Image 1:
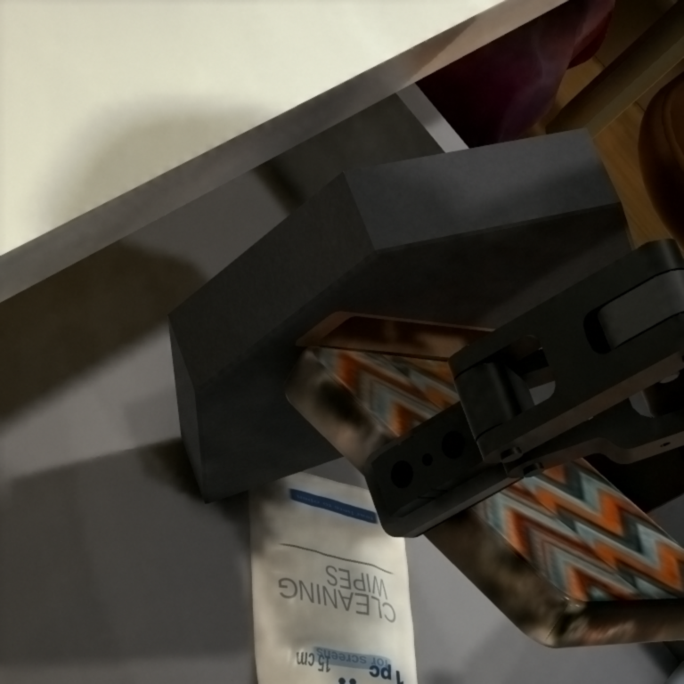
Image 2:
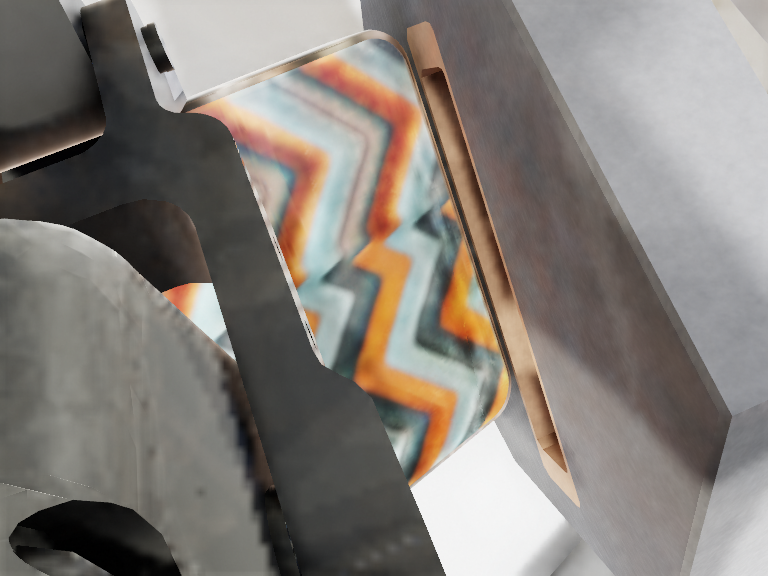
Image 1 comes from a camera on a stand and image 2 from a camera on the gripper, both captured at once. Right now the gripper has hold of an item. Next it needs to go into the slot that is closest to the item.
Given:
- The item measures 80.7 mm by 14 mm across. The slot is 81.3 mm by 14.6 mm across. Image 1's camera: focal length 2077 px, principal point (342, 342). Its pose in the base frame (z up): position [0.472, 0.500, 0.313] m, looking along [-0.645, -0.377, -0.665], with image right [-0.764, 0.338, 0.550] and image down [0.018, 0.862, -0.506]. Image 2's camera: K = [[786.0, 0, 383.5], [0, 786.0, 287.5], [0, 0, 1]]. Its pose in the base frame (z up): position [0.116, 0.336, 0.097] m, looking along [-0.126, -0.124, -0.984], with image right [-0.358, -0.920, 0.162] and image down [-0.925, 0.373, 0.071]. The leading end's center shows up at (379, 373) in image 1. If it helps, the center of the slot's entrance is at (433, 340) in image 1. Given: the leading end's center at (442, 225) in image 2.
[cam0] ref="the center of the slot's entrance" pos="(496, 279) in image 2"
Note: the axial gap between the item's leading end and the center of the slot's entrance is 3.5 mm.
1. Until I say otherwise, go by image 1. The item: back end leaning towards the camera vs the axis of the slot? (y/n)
yes
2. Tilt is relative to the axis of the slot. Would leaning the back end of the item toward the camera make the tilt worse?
Yes
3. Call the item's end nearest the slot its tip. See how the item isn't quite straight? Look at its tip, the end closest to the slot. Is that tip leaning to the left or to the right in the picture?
Left
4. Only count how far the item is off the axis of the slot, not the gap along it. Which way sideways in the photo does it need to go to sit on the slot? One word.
right
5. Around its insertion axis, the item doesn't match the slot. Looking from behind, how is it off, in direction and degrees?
Clockwise by 2°
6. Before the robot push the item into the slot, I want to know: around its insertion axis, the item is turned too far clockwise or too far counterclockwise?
Too far clockwise
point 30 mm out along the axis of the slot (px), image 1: (473, 438)
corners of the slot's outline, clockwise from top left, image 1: (313, 344), (351, 315), (541, 337), (504, 363)
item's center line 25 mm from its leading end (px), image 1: (438, 429)
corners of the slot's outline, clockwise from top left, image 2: (418, 69), (441, 66), (569, 476), (538, 445)
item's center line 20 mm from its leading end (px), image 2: (368, 270)
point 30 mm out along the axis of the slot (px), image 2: (349, 340)
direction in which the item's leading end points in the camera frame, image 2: [0.73, -0.46, 0.51]
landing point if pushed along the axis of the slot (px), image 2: (458, 219)
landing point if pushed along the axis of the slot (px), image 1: (375, 362)
